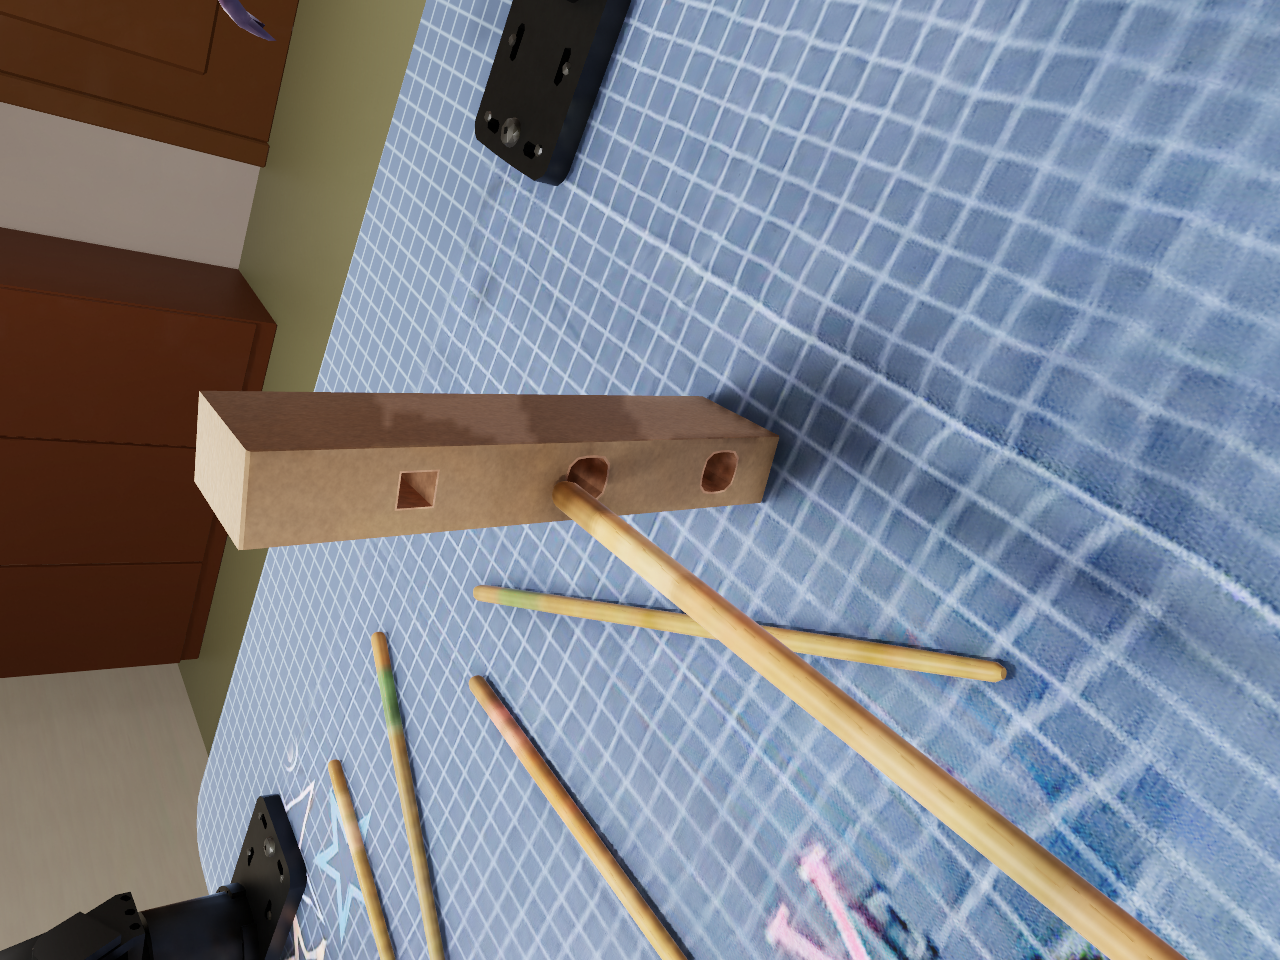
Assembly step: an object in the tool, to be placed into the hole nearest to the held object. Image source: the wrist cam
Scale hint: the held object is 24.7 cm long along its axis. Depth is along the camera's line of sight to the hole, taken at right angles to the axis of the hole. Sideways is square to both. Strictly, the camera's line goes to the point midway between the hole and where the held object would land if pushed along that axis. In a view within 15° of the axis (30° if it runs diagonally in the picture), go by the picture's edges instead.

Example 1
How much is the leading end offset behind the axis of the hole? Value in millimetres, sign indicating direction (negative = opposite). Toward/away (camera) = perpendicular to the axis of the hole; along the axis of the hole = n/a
-6.3
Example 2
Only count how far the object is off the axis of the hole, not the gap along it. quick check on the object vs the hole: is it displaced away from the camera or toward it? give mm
toward the camera, 6.3 mm
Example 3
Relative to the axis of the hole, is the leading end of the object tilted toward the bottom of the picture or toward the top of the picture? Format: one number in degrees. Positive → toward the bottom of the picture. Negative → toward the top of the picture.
-1
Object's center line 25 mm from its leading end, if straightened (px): (615, 531)
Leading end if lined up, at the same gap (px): (588, 481)
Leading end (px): (560, 490)
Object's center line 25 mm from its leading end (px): (613, 532)
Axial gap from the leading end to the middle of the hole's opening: 1.0 mm
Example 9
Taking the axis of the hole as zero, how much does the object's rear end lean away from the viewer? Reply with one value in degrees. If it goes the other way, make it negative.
-1
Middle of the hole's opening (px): (586, 479)
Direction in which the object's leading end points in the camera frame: [-0.57, -0.40, 0.72]
